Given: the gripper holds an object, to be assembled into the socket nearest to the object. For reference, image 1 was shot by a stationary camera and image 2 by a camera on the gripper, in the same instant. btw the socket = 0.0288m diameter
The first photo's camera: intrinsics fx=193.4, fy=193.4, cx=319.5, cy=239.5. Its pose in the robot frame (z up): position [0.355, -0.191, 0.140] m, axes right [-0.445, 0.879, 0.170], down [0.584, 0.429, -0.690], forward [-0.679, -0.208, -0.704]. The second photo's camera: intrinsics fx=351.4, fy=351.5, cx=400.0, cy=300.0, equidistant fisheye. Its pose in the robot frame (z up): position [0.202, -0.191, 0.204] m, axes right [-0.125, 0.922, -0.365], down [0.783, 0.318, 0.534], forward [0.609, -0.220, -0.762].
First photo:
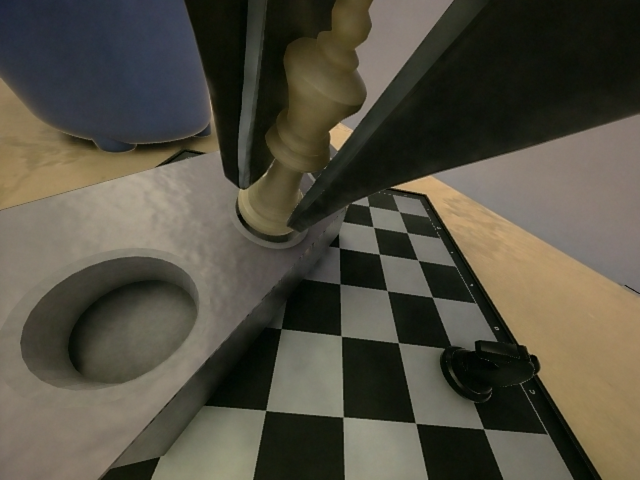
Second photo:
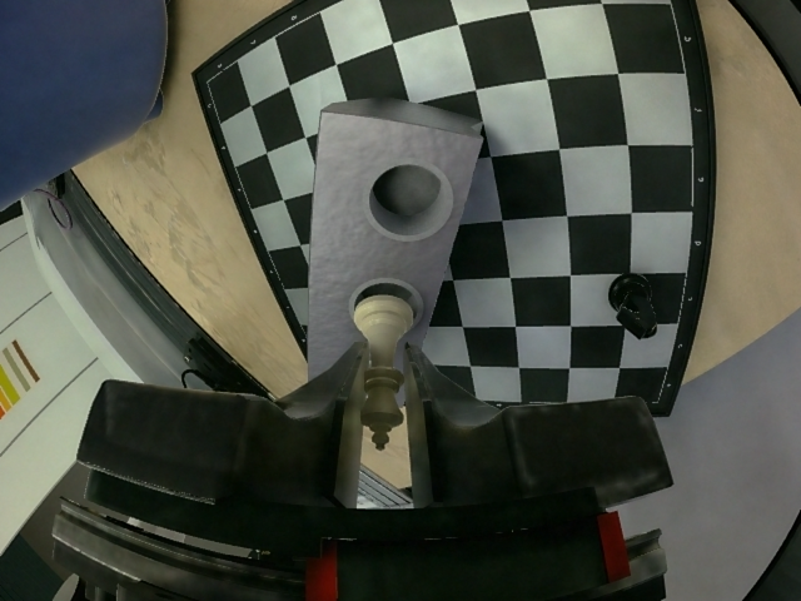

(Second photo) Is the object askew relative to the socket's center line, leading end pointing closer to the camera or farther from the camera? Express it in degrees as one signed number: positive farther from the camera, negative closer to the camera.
-10
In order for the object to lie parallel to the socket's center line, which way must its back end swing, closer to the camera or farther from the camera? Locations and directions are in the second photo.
closer
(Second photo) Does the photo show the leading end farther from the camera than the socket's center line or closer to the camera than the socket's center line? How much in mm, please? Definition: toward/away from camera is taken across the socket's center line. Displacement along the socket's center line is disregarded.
farther, 0.3 mm
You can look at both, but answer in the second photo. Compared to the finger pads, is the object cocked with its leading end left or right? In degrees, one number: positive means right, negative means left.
0
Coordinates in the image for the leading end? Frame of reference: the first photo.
[272, 206]
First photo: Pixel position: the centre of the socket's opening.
[272, 212]
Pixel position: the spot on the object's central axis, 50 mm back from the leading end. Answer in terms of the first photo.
[330, 71]
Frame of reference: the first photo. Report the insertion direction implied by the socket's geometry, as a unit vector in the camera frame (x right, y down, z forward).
[-0.49, 0.48, 0.73]
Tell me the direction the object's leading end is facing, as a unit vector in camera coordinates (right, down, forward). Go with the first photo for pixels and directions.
[-0.42, 0.35, 0.84]
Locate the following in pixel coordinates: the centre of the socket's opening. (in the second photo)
[386, 308]
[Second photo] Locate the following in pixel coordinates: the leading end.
[383, 314]
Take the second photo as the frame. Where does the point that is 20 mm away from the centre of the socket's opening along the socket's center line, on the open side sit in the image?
[385, 340]
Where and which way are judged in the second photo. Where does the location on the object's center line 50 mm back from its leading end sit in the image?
[380, 420]
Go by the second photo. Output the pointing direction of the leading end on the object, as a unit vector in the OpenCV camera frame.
[-0.01, -0.75, 0.67]
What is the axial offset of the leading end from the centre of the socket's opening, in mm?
3.4 mm
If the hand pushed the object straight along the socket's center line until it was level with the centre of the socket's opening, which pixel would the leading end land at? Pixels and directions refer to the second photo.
[383, 309]
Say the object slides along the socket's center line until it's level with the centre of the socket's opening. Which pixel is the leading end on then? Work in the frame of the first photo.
[270, 211]
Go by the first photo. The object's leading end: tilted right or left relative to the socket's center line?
right
